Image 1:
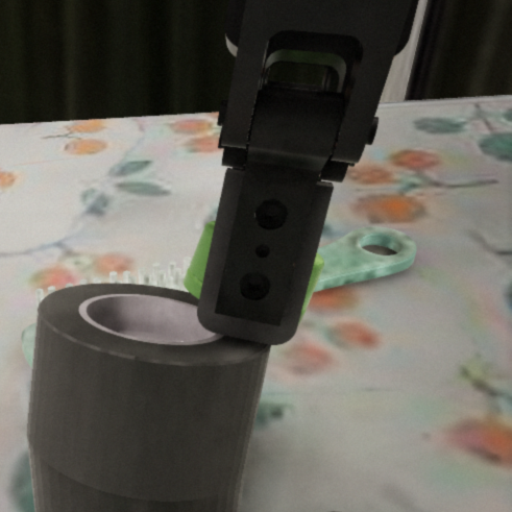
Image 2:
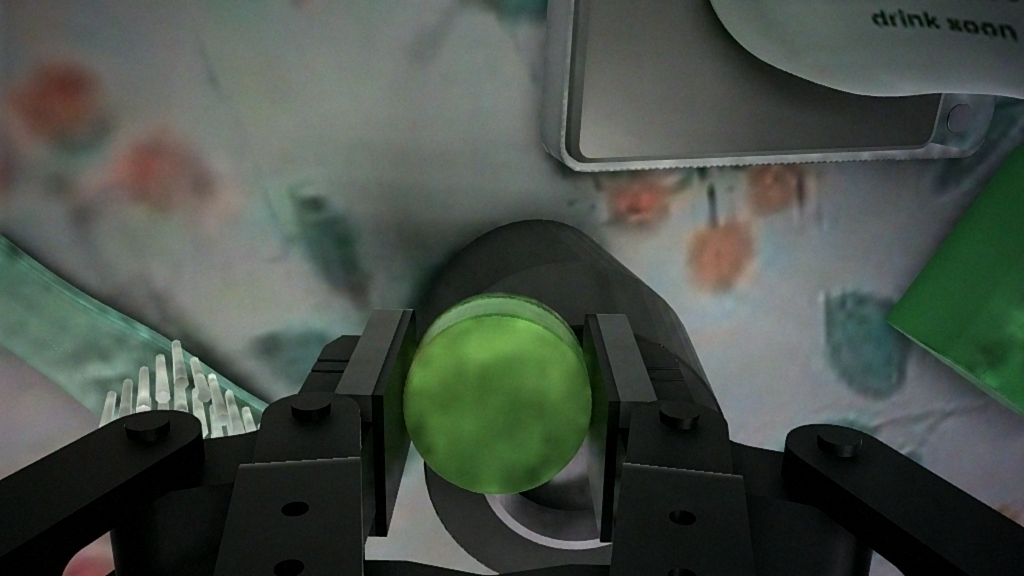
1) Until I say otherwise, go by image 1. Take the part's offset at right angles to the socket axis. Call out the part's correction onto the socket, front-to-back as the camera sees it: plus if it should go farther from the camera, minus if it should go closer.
-13.6 mm

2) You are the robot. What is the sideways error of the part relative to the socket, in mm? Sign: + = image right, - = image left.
+20.7 mm

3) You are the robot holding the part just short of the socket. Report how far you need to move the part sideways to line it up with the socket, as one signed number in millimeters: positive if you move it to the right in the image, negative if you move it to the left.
-20.7 mm

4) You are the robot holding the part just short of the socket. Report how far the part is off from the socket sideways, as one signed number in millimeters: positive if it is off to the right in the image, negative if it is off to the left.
+20.7 mm

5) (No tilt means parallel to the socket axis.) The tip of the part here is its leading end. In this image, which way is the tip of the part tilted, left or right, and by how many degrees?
Left, 10 degrees
